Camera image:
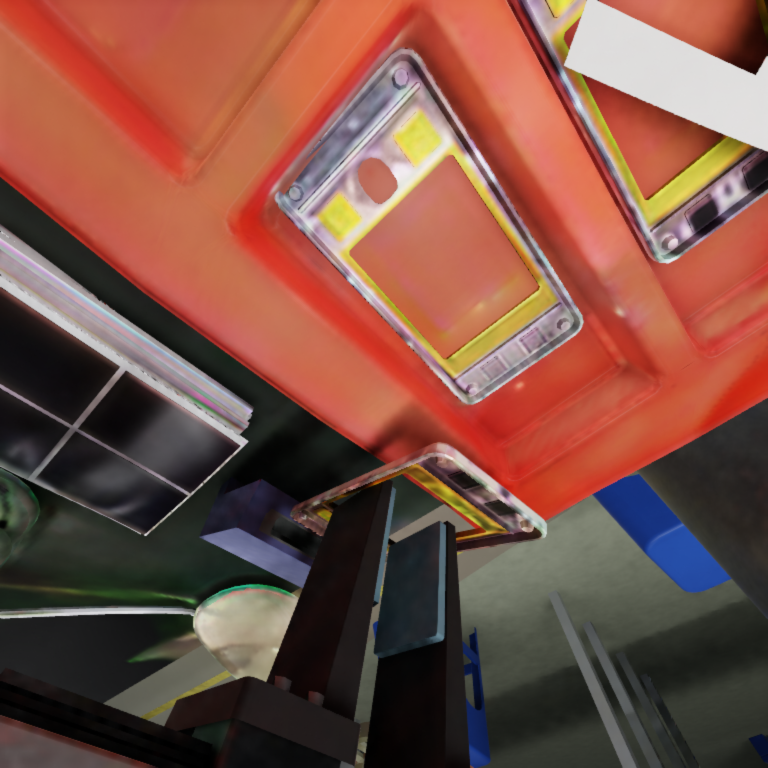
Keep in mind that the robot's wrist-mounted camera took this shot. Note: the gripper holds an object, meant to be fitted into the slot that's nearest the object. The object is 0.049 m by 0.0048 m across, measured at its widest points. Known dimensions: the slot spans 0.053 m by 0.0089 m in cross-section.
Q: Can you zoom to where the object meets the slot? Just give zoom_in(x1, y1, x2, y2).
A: zoom_in(270, 310, 700, 740)
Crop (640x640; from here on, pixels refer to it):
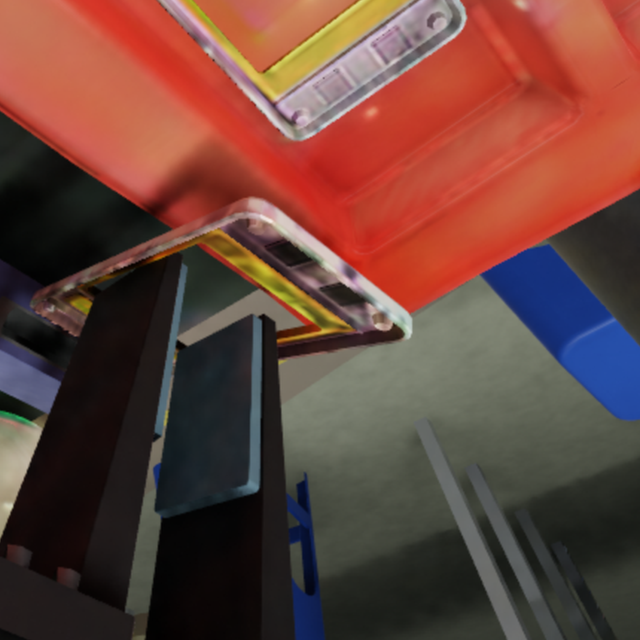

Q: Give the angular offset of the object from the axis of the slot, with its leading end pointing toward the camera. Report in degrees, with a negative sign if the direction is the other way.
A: -5

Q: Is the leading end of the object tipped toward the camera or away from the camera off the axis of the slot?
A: away

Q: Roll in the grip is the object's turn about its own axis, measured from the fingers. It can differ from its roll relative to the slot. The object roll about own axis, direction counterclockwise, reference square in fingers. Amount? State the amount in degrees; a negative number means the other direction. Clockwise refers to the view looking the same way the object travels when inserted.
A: 0

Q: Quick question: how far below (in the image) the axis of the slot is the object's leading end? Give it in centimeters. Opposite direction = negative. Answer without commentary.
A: -0.46

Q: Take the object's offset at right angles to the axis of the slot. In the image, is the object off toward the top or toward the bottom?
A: Top

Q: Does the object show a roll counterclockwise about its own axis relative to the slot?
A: no

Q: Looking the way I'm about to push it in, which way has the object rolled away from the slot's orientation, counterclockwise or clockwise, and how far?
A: Clockwise, 3°.

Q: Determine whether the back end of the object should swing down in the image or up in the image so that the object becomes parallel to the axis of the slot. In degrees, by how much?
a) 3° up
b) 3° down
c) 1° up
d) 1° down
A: b

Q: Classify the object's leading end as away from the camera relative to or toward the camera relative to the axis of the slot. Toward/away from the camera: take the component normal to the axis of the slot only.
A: toward

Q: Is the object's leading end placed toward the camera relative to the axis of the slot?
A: yes
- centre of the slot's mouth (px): (72, 356)
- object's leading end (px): (91, 337)
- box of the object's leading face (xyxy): [28, 296, 148, 377]
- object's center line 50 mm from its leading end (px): (194, 308)
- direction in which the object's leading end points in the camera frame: [-0.60, 0.42, 0.68]
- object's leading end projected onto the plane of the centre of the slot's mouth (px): (67, 341)
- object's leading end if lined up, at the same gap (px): (97, 353)
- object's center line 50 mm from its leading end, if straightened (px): (209, 319)
